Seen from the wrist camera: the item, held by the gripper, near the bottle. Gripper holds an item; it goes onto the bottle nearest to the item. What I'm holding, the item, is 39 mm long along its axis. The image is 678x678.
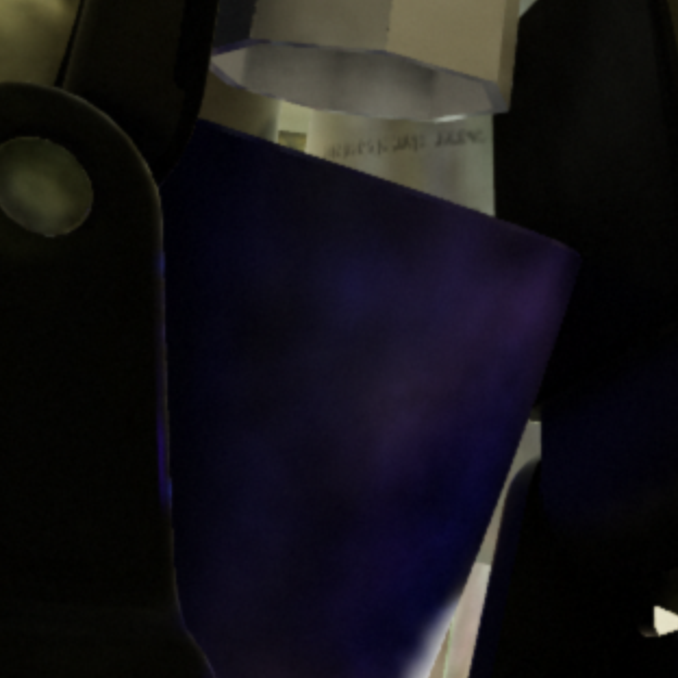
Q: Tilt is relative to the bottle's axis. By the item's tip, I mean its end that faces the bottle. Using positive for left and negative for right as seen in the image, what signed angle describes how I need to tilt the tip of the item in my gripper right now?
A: 11°

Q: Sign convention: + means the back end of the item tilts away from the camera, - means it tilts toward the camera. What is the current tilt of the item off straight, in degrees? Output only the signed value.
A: +4
